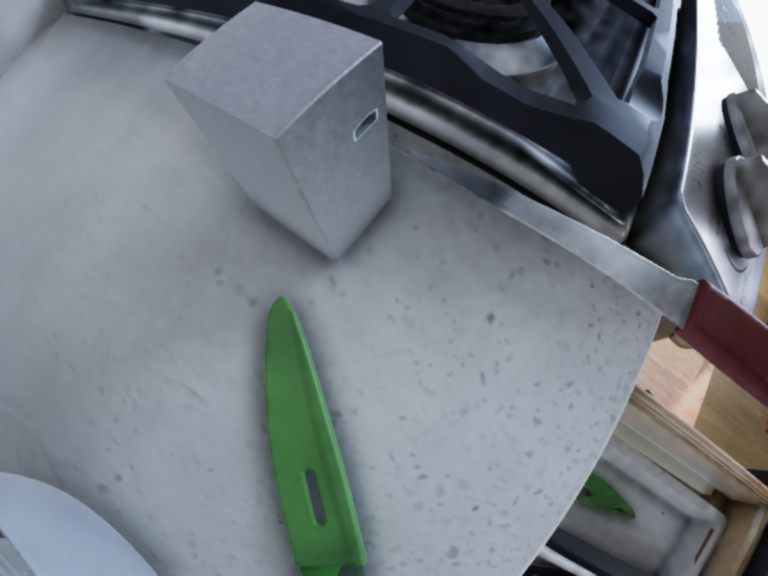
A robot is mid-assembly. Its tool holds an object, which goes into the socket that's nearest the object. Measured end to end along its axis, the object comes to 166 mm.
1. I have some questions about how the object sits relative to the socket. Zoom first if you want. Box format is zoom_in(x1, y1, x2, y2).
zoom_in(250, 30, 490, 270)
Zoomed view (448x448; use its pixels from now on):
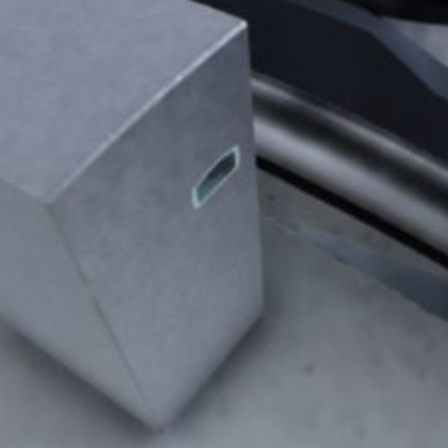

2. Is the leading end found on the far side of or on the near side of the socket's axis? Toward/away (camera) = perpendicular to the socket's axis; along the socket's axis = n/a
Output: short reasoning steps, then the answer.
Leading end at [263, 215], socket at [216, 175]
Gap along the axis ≈ 12.4 mm
Pushed straight in, it lands at [188, 174]
Its miss has a component of 24.4 px to the near side
Scale that way ≈ 3.29 px/mm
Offset = 24.4 / 3.29 = 7.4 mm
Answer: near side

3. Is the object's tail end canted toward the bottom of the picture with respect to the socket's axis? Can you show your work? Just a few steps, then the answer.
Leading end at [263, 215]
20 mm back along its center line: [403, 277]
If it were straight, that would be at [397, 295]
The difference has a component of 18.5 px toward the top of the picture
At about 8.21 px/mm, that's 18.5 / 8.21 = 2.3 mm
Its tail end leans asin(2.3 / 20) = 7° that way, so its leading end points toward the bottom of the picture
Answer: no

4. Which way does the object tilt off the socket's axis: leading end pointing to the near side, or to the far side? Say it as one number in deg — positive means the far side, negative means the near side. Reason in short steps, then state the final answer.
Leading end at [263, 215]
20 mm back along its center line: [403, 277]
If it were straight, that would be at [397, 295]
The difference has a component of 2.3 px to the near side
At about 1.35 px/mm, that's 2.3 / 1.35 = 1.7 mm
Its tail end leans asin(1.7 / 20) = 5° that way, so its leading end points to the far side
Answer: 5

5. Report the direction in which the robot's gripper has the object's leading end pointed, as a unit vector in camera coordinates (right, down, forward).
[-0.82, -0.49, 0.30]

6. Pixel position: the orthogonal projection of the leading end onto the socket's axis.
[287, 214]
